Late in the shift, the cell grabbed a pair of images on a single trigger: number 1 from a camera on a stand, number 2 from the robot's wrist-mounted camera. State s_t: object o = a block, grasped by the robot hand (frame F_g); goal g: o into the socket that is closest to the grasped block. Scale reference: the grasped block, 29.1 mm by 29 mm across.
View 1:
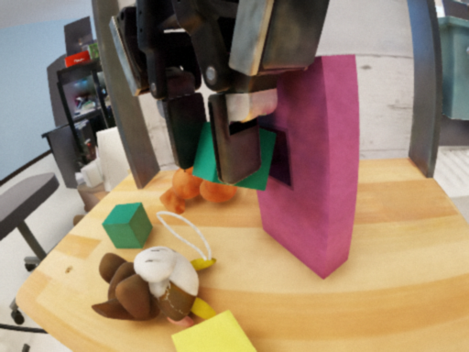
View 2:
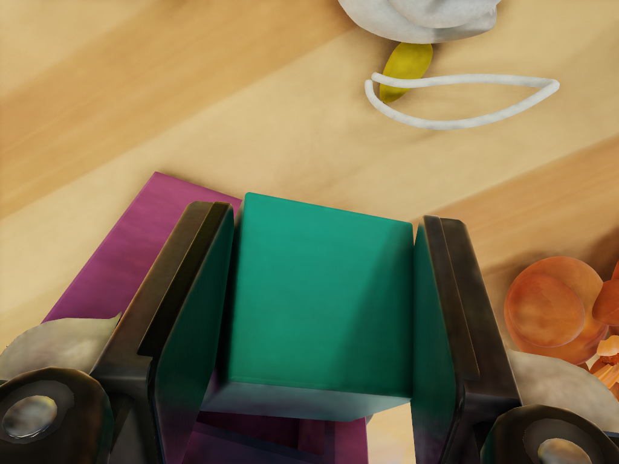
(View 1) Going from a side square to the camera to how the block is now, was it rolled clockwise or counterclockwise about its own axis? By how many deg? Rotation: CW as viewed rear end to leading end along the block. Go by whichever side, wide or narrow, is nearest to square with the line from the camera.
Counterclockwise, 4°

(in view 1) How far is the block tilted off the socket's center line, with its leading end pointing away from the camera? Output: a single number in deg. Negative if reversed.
12

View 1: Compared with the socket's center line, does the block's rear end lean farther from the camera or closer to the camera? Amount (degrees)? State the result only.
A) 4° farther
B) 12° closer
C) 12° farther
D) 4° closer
B

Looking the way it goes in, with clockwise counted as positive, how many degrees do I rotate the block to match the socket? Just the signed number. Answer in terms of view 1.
+12

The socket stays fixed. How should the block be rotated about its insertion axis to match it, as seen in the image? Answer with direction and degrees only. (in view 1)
clockwise 12 degrees

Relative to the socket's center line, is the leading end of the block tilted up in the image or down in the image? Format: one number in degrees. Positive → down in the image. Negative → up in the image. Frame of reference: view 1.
30

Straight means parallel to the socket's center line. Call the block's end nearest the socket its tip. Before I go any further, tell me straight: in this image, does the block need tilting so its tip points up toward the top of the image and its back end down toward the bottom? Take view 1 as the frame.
Yes

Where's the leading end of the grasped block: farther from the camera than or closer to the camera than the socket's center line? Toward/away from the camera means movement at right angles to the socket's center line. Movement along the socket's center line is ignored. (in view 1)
Farther

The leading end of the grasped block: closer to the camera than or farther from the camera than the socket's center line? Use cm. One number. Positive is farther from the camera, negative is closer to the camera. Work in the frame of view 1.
0.3

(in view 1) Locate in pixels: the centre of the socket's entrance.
(270, 153)

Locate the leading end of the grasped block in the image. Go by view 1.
(255, 160)

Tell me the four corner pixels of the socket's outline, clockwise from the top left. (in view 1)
(251, 123), (285, 131), (291, 186), (259, 170)

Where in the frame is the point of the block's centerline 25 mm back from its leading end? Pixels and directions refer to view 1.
(213, 150)

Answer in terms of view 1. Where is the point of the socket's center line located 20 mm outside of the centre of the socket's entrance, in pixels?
(239, 166)

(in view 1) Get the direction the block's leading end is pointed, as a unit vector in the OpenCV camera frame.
[0.86, 0.16, 0.48]

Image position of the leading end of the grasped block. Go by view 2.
(280, 339)

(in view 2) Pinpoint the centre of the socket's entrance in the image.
(254, 372)

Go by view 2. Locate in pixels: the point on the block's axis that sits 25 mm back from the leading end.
(323, 299)

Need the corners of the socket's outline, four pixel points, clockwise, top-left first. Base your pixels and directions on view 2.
(198, 305), (326, 343), (324, 456), (159, 411)

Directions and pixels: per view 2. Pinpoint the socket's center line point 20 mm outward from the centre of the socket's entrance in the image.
(286, 297)

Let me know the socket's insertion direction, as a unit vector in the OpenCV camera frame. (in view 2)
[-0.33, 0.82, 0.47]

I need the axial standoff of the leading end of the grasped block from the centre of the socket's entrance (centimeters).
0.9 cm

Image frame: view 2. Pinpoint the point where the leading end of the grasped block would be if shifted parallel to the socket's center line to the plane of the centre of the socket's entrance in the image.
(267, 370)

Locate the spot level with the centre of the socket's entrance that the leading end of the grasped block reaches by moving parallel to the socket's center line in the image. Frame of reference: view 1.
(268, 155)
